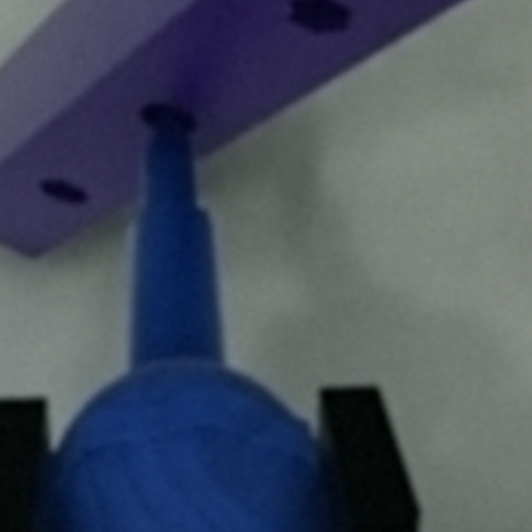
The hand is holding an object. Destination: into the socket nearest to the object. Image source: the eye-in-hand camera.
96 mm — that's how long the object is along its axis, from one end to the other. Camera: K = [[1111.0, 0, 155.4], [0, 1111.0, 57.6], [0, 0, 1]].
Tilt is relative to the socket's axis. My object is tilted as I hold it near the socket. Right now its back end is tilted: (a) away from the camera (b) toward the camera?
b
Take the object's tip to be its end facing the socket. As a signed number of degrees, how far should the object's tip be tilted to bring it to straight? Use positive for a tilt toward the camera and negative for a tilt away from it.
+28°
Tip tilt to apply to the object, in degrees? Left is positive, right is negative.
-10°
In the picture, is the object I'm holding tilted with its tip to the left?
Yes
